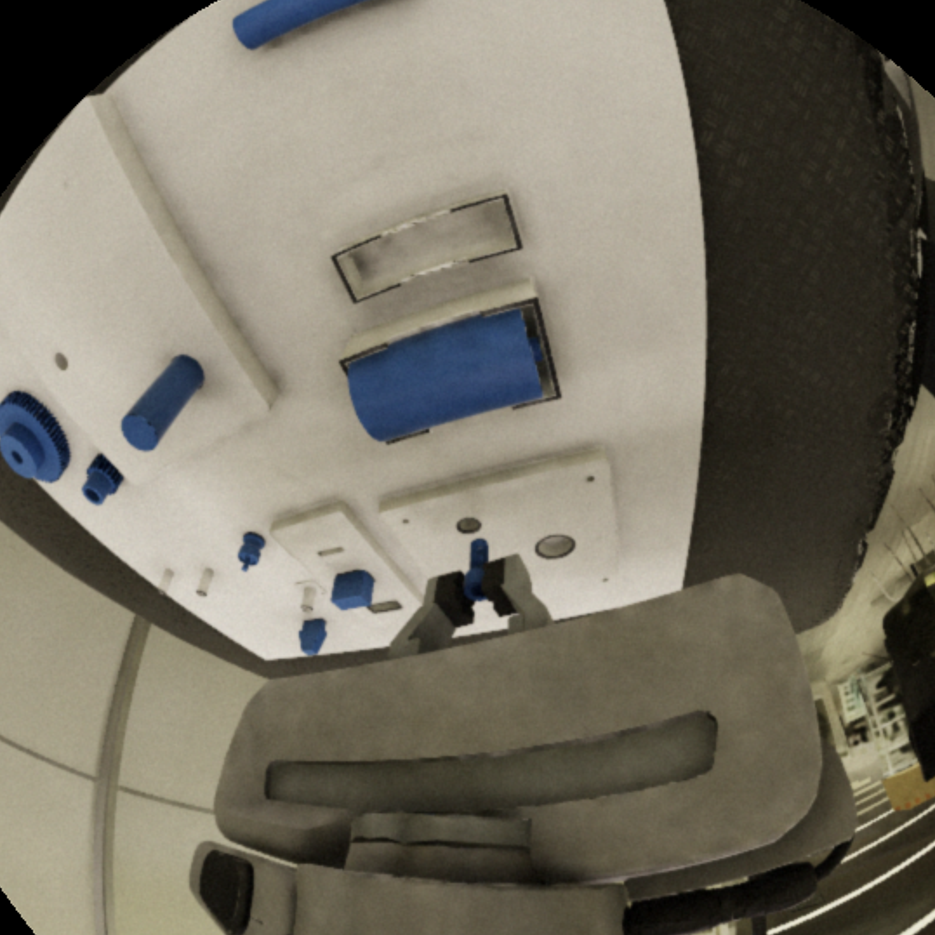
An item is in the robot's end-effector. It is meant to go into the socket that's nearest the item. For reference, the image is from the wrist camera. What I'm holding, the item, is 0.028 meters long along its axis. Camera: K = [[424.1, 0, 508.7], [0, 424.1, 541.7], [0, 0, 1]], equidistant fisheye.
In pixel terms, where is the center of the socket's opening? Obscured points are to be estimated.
x=468, y=526
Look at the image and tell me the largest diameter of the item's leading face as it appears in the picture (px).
18 px
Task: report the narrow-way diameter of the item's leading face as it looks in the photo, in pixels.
13 px
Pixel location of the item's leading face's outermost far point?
x=479, y=551
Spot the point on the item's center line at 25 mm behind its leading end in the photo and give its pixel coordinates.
x=479, y=586
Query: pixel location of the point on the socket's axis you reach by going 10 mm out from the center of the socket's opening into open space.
x=468, y=542
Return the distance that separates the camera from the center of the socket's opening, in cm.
20.8 cm
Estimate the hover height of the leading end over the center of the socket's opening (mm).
17 mm
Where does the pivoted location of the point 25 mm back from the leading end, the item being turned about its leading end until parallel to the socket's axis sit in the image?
x=480, y=592
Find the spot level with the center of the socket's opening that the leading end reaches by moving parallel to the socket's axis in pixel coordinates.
x=478, y=517
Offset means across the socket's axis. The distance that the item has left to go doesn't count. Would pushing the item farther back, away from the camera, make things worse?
No
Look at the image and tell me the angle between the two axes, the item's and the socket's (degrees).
10°
